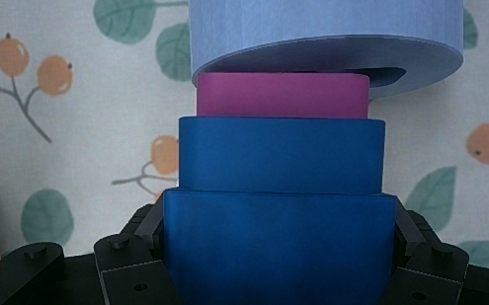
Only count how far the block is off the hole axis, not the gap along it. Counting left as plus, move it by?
-14.8 mm

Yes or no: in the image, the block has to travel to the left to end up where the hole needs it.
No

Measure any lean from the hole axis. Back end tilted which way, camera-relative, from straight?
Away from the camera.

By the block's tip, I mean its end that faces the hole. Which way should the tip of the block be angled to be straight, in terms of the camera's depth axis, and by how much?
Away from the camera, 2.9°

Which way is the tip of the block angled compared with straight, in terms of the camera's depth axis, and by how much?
Toward the camera, 2.9°

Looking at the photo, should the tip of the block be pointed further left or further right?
It should be pointed further left.

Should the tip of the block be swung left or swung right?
It should be swung left.

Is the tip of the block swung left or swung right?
It's swung right.

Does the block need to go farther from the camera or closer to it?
Farther from the camera, by 27.2 mm.

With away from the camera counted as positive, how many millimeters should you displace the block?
27.2 mm

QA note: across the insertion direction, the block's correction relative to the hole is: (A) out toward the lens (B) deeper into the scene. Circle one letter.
B
